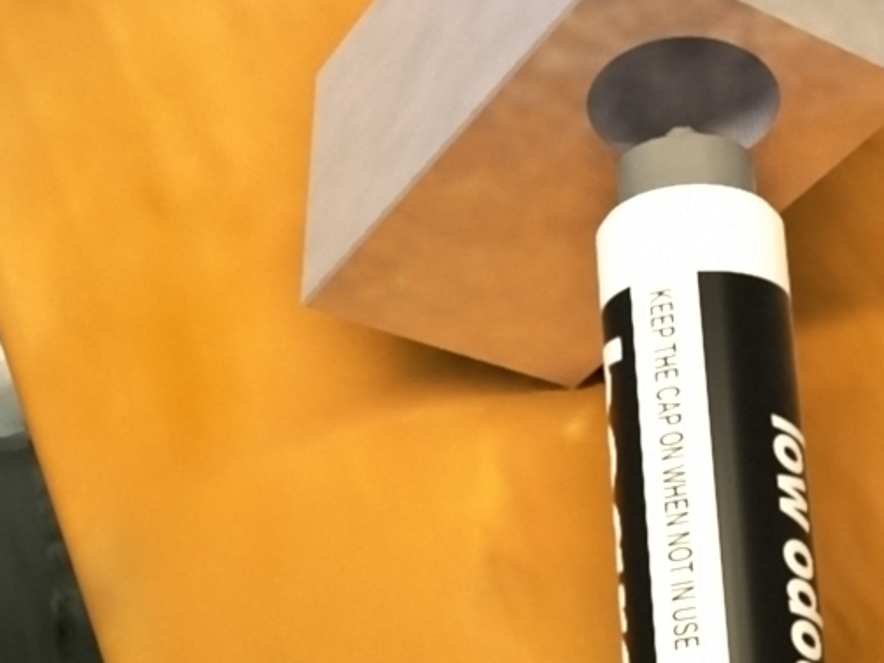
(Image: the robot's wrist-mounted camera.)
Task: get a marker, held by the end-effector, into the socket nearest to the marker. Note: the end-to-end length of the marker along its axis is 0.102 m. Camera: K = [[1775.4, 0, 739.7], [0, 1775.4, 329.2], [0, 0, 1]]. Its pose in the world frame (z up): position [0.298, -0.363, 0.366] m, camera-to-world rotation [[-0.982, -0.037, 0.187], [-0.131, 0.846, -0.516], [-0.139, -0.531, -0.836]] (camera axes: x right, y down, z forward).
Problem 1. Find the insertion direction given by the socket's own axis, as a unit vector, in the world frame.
[0.21, -0.98, 0.00]
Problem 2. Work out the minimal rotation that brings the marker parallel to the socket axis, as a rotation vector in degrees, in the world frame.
[10, 2, 1]
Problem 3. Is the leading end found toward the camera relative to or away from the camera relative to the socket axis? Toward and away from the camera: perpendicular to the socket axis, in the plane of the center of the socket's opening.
Away
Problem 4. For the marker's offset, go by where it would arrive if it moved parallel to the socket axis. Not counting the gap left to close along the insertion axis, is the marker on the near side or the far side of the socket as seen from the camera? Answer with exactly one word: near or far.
far
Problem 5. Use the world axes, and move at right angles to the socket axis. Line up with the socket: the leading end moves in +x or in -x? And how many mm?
-x, 1 mm
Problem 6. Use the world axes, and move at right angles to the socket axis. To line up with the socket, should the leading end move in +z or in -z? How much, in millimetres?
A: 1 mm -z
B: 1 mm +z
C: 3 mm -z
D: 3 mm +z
D
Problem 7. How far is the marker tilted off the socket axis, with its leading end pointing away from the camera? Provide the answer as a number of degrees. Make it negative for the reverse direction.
-10.6
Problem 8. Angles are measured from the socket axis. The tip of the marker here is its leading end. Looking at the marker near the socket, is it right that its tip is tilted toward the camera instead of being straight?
Yes
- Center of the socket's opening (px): (684, 104)
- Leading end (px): (681, 128)
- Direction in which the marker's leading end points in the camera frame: [-0.08, -0.92, 0.38]
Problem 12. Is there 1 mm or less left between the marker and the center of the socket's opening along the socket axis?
Yes
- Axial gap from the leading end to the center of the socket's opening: 0 mm
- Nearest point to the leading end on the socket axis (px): (684, 107)
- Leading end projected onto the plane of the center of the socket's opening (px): (681, 125)
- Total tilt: 10.6°
